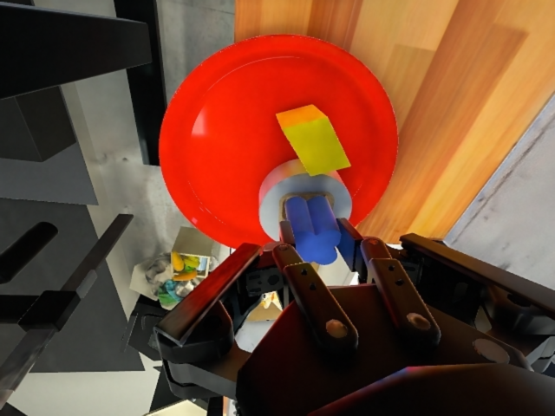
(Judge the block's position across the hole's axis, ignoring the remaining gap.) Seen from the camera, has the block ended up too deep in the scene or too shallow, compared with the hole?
Too shallow
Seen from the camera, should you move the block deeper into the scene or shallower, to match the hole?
Deeper
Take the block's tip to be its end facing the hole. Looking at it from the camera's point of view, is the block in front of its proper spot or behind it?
front
